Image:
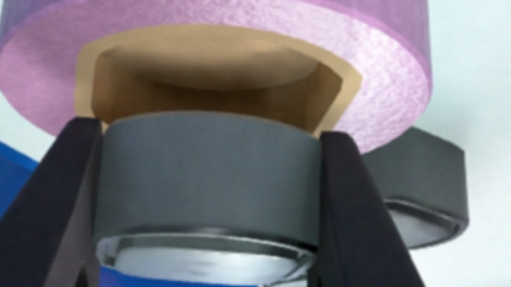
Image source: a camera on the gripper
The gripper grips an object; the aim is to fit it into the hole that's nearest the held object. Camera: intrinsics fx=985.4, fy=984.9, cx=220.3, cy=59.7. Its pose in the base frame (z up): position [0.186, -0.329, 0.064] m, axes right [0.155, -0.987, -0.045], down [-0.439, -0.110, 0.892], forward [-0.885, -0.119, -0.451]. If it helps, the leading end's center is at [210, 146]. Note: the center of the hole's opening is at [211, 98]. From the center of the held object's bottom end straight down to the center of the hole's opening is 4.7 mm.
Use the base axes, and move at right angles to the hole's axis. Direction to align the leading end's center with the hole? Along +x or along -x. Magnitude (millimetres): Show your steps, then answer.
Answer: Move right ≈ -0.1 mm, along [0.13, -0.99, 0.00]
Move to the far side ≈ -2.7 mm, along [-0.99, -0.13, 0.00]
x: -0.1 × 0.13 + -2.7 × -0.99 = 2.7 mm
Final answer: 2.7 mm +x
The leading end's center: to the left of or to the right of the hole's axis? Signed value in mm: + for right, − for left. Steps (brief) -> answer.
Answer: Leading end at [210, 146], hole at [211, 98]
Gap along the axis ≈ 4.7 mm
Pushed straight in, it lands at [212, 108]
Its miss has a component of 1.0 px right
Scale that way ≈ 8.75 px/mm
Offset = 1.0 / 8.75 = 0.1 mm
Final answer: 0.1
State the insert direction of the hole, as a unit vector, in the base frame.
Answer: [0.00, 0.00, -1.00]
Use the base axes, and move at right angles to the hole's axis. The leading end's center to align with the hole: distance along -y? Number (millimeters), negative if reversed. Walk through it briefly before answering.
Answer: Move right ≈ -0.1 mm, along [0.13, -0.99, 0.00]
Move to the far side ≈ -2.7 mm, along [-0.99, -0.13, 0.00]
y: -0.1 × -0.99 + -2.7 × -0.13 = 0.5 mm
Final answer: -0.5
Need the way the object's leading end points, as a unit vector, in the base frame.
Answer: [0.08, 0.00, -1.00]
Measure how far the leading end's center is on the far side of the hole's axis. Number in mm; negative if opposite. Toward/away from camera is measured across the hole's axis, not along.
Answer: 2.7
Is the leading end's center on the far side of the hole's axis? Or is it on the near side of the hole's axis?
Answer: Far side
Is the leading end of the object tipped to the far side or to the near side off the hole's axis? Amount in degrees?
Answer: 5 degrees to the near side
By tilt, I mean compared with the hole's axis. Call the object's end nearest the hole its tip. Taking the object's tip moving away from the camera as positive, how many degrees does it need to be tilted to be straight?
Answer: 5°
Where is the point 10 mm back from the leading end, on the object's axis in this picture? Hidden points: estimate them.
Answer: [204, 234]
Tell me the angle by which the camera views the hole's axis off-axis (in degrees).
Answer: 65
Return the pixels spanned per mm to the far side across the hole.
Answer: 3.7
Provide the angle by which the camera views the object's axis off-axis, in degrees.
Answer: 73
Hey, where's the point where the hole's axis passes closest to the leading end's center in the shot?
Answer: [209, 137]
